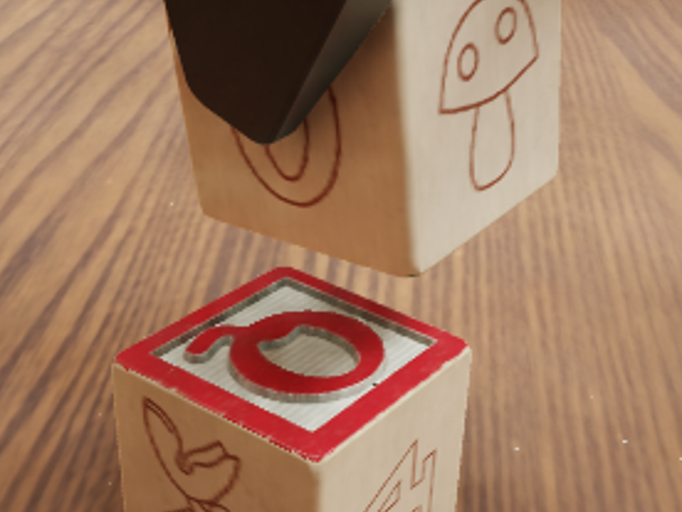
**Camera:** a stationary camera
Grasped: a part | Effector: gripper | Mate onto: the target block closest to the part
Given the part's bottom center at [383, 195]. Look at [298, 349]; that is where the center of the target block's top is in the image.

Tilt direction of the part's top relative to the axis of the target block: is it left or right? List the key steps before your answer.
Bottom at [383, 195]
10 mm back along its center line: [377, 112]
If it were straight, that would be at [388, 112]
The difference has a component of 11.0 px left
At about 9.17 px/mm, that's 11.0 / 9.17 = 1.2 mm
Its top leans asin(1.2 / 10) = 7° that way, so its bottom points right
=> Left

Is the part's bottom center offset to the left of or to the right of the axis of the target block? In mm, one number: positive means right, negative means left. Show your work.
Bottom at [383, 195], target block at [298, 349]
Gap along the axis ≈ 15.9 mm
Pushed straight on, it lands at [377, 314]
Its miss has a component of 78.4 px right
Scale that way ≈ 8.54 px/mm
Offset = 78.4 / 8.54 = 9.2 mm
=> +9.2

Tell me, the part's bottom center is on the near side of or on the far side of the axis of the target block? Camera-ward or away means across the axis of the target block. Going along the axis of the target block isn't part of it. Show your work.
Bottom at [383, 195], target block at [298, 349]
Gap along the axis ≈ 15.9 mm
Pushed straight on, it lands at [377, 314]
Its miss has a component of 37.9 px to the far side
Scale that way ≈ 4.49 px/mm
Offset = 37.9 / 4.49 = 8.4 mm
=> Far side

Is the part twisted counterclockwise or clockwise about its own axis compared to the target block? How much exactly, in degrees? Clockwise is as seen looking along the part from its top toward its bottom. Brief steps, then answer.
Across its bottom, its midline runs from [284, 167] to [494, 225]
Matched to the target block, that would run from [283, 168] to [495, 224]
So it's rolled about 1° clockwise
=> 1 degree clockwise

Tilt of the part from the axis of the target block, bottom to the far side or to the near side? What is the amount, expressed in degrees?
0 degrees
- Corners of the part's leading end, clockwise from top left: [195, 216], [361, 126], [563, 174], [413, 285]
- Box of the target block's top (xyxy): [102, 259, 479, 465]
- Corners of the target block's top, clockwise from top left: [102, 357], [282, 259], [479, 341], [318, 465]
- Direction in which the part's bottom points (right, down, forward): [0.02, 0.83, 0.55]
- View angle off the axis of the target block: 57 degrees
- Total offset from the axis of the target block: 12.5 mm
